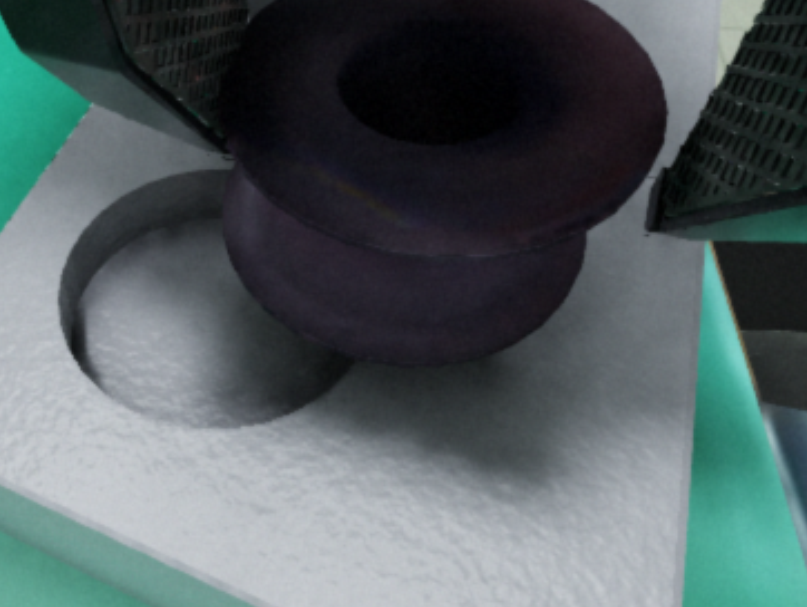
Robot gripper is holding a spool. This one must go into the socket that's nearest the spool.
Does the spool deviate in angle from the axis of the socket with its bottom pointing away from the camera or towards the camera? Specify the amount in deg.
away, 1°
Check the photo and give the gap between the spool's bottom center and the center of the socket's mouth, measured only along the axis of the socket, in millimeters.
12 mm
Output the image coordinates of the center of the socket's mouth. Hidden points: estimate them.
(212, 283)
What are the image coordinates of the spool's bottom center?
(392, 215)
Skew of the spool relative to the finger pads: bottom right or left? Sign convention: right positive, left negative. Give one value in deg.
-3
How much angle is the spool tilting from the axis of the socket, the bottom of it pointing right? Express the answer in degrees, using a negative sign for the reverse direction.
0
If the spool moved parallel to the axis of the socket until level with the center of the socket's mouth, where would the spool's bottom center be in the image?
(368, 289)
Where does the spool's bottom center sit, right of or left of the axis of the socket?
right
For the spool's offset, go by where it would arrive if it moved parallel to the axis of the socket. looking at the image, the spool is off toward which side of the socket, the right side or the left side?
the right side
